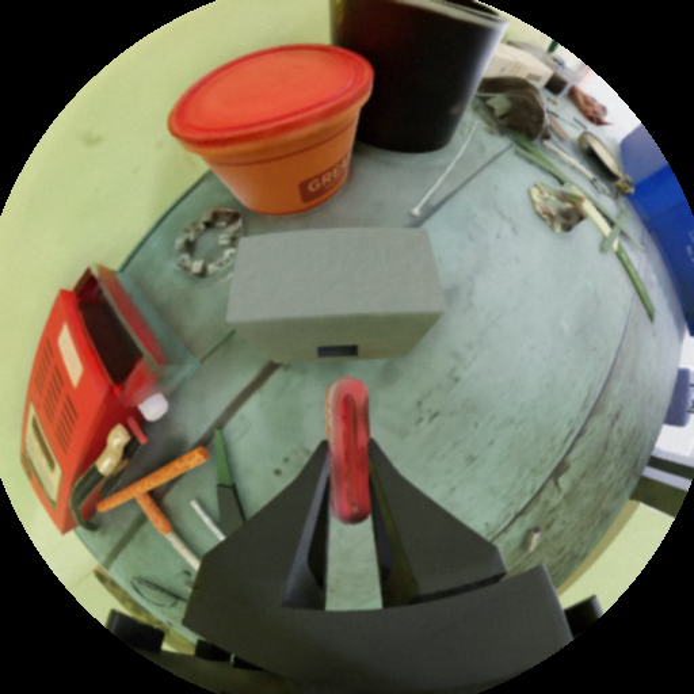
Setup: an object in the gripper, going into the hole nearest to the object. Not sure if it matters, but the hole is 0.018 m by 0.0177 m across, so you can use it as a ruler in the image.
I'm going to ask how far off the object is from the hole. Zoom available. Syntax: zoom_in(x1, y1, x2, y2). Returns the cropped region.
zoom_in(280, 340, 480, 540)
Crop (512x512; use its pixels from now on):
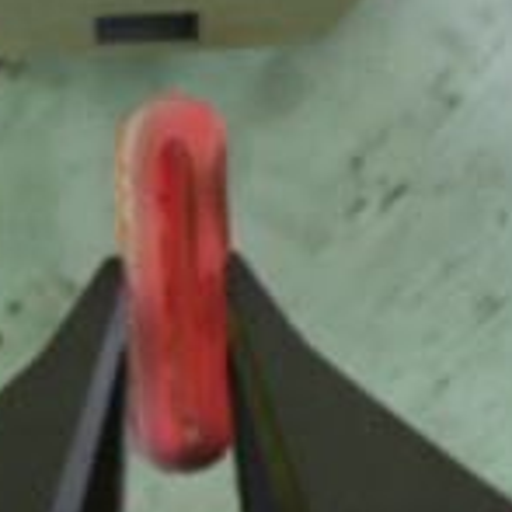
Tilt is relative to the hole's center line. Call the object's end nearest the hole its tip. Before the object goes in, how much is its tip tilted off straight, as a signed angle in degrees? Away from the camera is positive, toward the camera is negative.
-5°
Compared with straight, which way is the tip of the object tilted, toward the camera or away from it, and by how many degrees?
Toward the camera, 5°
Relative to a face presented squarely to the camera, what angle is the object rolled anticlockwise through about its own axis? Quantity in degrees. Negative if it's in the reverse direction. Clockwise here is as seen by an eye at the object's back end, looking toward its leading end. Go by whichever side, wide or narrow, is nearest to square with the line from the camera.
-9
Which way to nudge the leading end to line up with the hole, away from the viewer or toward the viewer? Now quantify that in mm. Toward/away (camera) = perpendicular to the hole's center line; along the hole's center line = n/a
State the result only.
Toward, 8 mm
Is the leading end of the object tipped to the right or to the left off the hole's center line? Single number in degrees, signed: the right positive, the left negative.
0
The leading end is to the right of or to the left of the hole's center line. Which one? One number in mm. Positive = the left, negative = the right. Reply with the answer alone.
-3
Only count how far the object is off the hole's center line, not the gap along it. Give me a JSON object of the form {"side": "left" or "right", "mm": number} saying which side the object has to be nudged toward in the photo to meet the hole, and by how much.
{"side": "left", "mm": 3}
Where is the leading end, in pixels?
[164, 97]
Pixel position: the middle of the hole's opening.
[144, 29]
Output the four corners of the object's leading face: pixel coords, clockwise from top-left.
[131, 101], [141, 94], [202, 92], [184, 100]
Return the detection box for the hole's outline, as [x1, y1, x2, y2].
[82, 11, 202, 44]
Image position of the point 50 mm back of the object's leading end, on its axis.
[176, 380]
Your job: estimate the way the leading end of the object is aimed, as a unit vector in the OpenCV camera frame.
[-0.04, -0.98, 0.19]
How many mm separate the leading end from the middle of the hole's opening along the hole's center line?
10 mm
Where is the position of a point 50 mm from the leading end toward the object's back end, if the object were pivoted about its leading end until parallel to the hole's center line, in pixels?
[179, 387]
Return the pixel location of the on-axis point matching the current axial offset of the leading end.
[147, 91]
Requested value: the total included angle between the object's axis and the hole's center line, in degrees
5 deg
